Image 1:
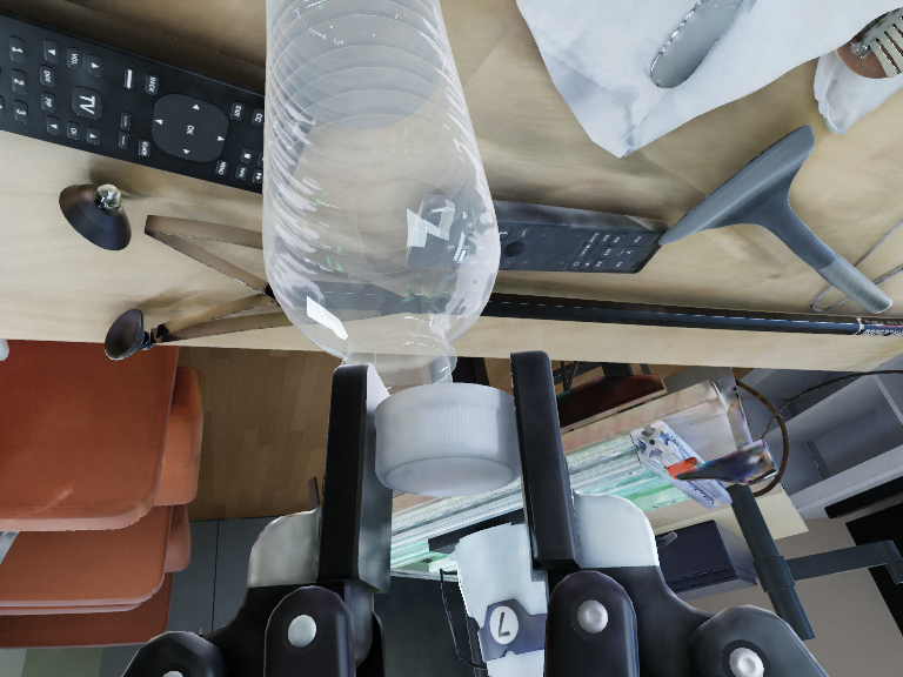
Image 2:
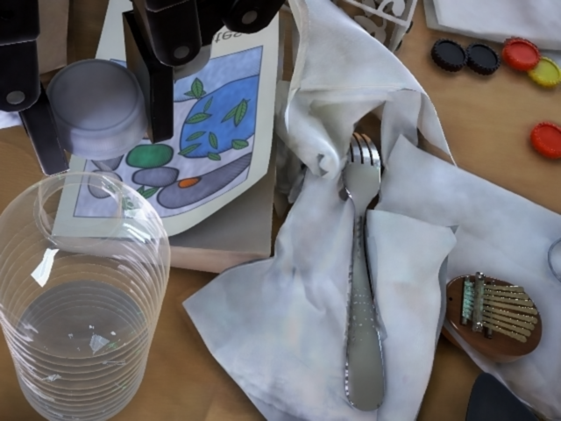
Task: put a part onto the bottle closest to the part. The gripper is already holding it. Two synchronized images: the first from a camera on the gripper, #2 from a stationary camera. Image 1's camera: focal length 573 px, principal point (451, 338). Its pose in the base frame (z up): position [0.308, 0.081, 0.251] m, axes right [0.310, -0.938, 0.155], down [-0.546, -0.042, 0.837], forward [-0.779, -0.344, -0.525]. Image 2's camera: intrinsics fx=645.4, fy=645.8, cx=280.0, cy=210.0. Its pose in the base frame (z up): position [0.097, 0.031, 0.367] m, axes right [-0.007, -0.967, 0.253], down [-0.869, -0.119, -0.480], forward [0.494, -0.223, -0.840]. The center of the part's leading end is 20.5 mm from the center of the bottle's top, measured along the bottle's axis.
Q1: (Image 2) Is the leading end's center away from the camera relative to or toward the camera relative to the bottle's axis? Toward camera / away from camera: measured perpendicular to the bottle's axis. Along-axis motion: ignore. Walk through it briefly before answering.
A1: Image 2: leading end at (99, 119), bottle at (81, 207)
Image 1: leading end at (448, 415), bottle at (399, 371)
Let g be the gap along the axis, d the offset away from image 2's camera, and s the offset to the right in image 2
s ≈ 5.0 mm
In image 2 it looks 26.0 mm out along the axis: 0.48 g + 0.88 d - 0.02 s = 26.0
In image 1 it looks 9.4 mm out along the axis: 0.87 g - 0.48 d + 0.09 s = 9.4
Solving: g = 20.5 mm, d = 18.5 mm
Answer: Away
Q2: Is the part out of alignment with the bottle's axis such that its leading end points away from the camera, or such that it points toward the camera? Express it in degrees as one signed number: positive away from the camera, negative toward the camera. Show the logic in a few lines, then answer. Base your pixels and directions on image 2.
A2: If it were straight, the part would be seen about 36° from end-on
It's seen about 34° from end-on
Its back end leans 36 - 34 = 2° toward the camera, so its leading end points away from the camera
Answer: +2
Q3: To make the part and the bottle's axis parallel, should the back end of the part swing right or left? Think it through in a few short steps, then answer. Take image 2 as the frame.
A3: Leading end at (99, 119)
10 mm back along its center line: (96, 99)
If it were straight, that would be at (100, 97)
The difference has a component of 4.3 px left
At about 3.7 px/mm, that's 4.3 / 3.7 = 1.2 mm
Its back end leans asin(1.2 / 10) = 7° that way, so its leading end points right
Answer: Right
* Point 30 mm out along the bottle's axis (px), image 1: (415, 497)
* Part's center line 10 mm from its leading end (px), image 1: (450, 466)
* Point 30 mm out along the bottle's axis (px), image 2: (80, 153)
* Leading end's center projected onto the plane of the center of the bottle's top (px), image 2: (98, 157)
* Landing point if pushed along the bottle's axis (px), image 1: (433, 326)
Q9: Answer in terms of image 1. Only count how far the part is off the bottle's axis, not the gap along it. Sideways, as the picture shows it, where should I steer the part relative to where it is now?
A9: Further left
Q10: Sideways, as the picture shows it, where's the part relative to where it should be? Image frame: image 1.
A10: Too far right
